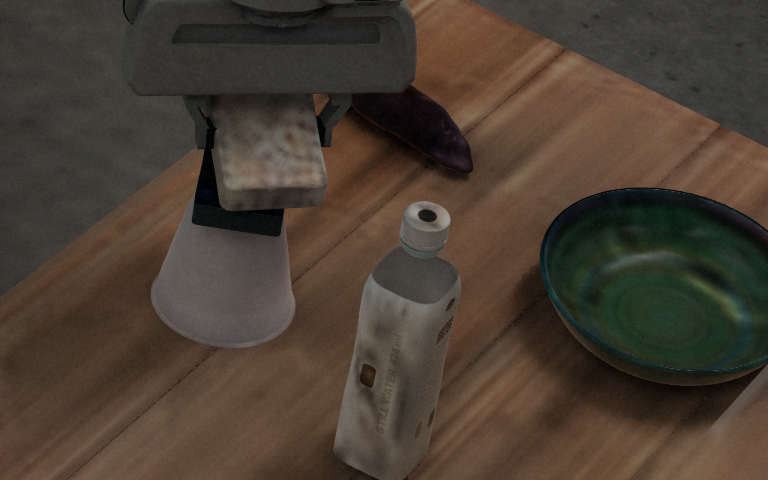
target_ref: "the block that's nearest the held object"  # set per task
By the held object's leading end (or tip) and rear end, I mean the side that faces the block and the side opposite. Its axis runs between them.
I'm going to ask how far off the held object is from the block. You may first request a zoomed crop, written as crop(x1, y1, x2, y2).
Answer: crop(110, 0, 410, 300)
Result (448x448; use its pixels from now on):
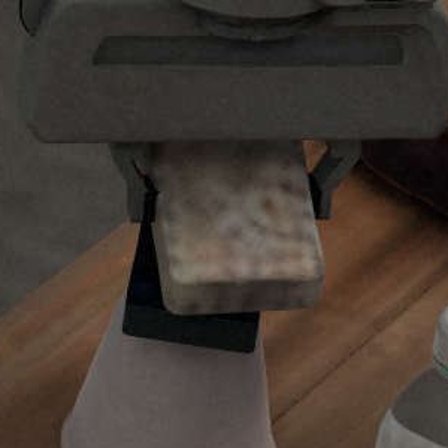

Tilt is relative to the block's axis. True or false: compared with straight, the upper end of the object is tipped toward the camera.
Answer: True

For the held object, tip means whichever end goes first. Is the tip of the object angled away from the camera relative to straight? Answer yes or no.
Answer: yes

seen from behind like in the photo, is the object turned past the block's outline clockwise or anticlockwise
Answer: anticlockwise

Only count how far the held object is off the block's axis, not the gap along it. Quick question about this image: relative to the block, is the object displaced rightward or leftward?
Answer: It's displaced rightward.

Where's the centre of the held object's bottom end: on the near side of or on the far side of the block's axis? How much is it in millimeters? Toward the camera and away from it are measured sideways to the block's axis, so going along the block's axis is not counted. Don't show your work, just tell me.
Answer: 15.0 mm to the near side

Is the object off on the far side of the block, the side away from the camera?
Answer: No

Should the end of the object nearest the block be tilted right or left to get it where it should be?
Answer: right

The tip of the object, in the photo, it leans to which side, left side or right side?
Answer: left
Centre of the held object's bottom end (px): (225,214)
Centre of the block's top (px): (203,218)
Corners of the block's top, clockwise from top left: (149,130), (277,148), (261,310), (126,292)
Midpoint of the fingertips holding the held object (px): (227,218)
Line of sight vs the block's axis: 53 degrees
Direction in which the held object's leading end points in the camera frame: [-0.17, 0.59, 0.79]
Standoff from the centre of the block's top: 15.9 mm
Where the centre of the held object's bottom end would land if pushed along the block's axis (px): (221,240)
